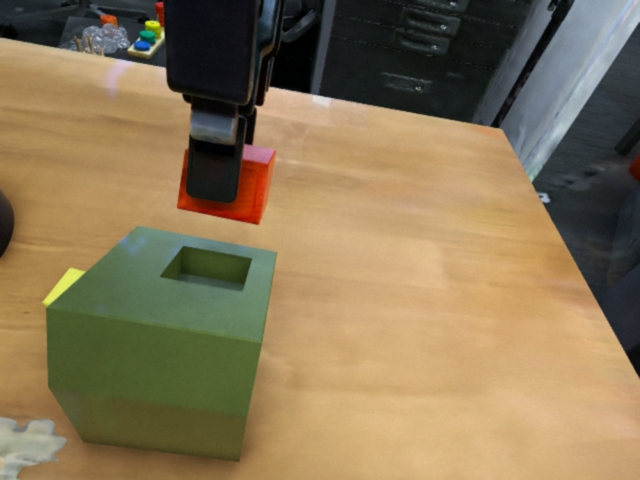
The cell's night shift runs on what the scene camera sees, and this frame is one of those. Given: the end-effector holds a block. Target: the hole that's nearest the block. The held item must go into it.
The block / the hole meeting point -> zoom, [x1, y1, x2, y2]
[90, 160, 280, 350]
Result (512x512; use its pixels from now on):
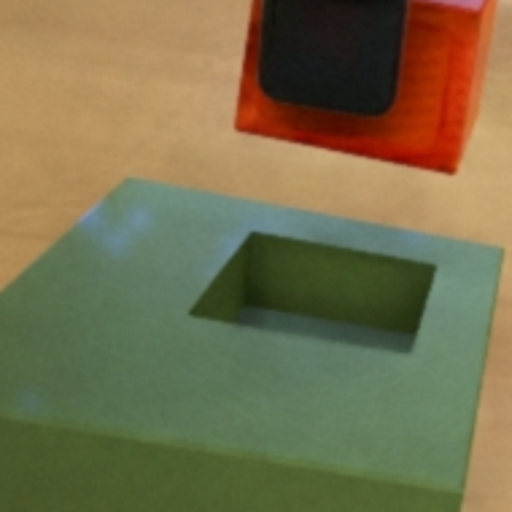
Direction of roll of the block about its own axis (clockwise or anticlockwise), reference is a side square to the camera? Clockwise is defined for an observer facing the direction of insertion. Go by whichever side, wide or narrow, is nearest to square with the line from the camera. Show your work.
Across its leading end, its midline runs from [263, 102] to [468, 144]
Square to the camera, that would run from [260, 106] to [468, 140]
So it's rolled about 9° clockwise
Answer: clockwise
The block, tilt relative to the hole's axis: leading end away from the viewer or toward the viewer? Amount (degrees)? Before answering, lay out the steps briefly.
Leading end at [366, 123]
10 mm back along its center line: [374, 71]
If it were straight, that would be at [374, 71]
The difference has a component of 0.1 px away from the viewer
At about 1.56 px/mm, that's 0.1 / 1.56 = 0.1 mm
Its tail end leans asin(0.1 / 10) = 1° that way, so its leading end points toward the viewer
Answer: 1 degree toward
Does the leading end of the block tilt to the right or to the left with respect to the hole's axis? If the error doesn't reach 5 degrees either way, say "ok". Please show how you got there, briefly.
Leading end at [366, 123]
10 mm back along its center line: [374, 71]
If it were straight, that would be at [374, 71]
The difference has a component of 0.3 px to the right
At about 5.68 px/mm, that's 0.3 / 5.68 = 0.1 mm
Its tail end leans asin(0.1 / 10) = 1° that way, so its leading end points to the left
Answer: ok
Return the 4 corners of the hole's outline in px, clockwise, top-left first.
[248, 229], [437, 265], [410, 355], [186, 315]
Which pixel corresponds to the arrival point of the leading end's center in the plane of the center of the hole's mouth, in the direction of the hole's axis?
[343, 288]
